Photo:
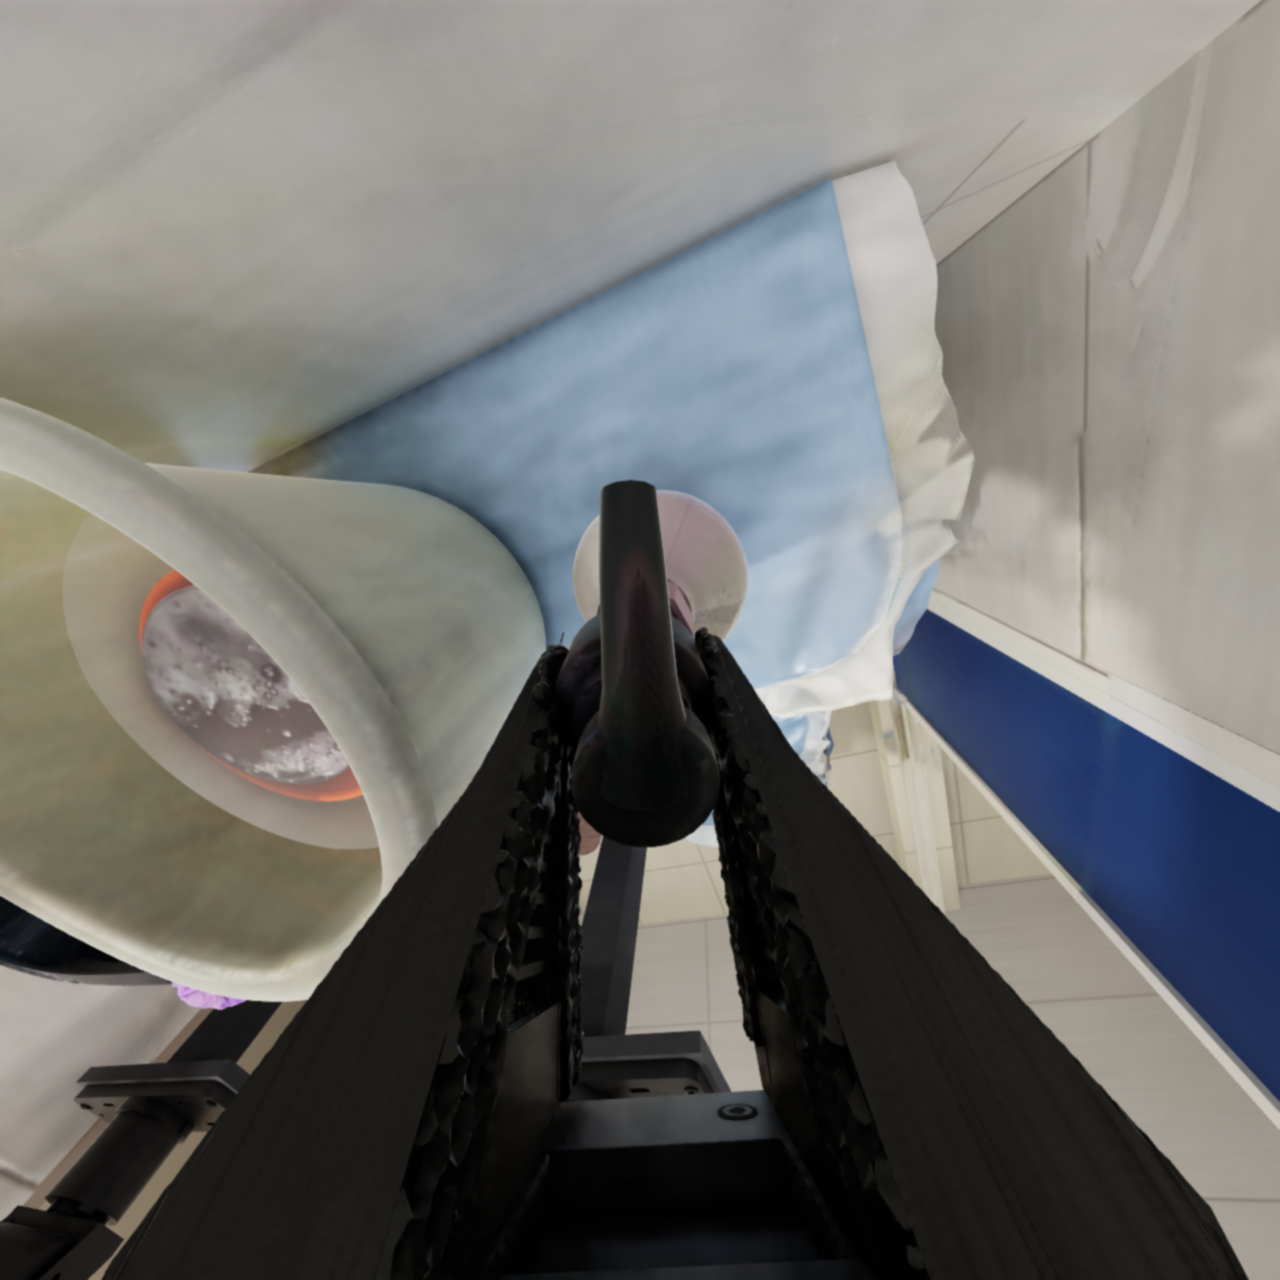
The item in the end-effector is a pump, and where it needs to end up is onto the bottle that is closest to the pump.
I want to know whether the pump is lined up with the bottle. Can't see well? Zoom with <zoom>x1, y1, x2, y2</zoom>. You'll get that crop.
<zoom>440, 530, 890, 980</zoom>
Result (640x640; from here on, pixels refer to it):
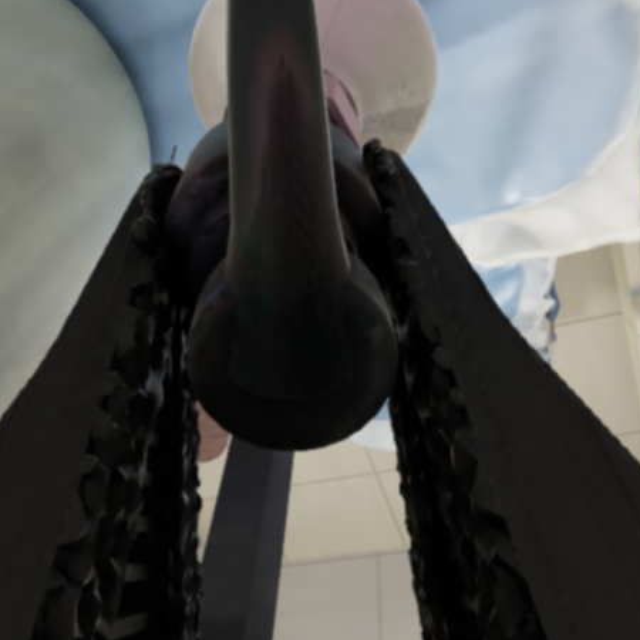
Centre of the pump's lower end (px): (276, 201)
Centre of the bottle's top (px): (285, 153)
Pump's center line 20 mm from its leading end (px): (275, 262)
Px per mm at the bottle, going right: 5.8
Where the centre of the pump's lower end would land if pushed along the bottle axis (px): (284, 172)

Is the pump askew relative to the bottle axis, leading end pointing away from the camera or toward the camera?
Away

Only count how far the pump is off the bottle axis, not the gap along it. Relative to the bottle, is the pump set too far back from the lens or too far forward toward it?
Too far back from the lens, 3.6 mm.

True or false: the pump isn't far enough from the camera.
False

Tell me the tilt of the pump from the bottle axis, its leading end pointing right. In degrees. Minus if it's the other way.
-5

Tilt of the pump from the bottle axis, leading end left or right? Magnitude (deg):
5° left
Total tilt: 8°
